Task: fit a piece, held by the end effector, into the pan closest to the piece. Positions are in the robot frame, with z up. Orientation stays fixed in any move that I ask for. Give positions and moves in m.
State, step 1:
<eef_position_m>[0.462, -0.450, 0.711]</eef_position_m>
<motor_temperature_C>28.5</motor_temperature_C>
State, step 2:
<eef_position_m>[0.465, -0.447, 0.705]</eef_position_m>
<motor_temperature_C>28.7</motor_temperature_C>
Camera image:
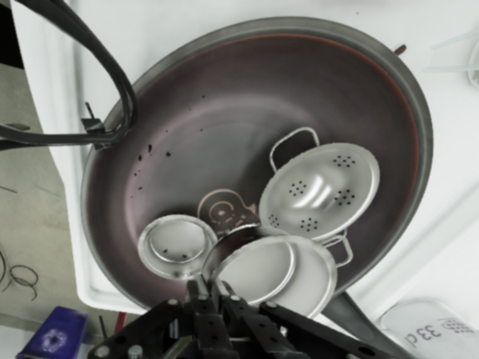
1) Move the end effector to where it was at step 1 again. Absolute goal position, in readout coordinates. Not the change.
[0.462, -0.450, 0.711]
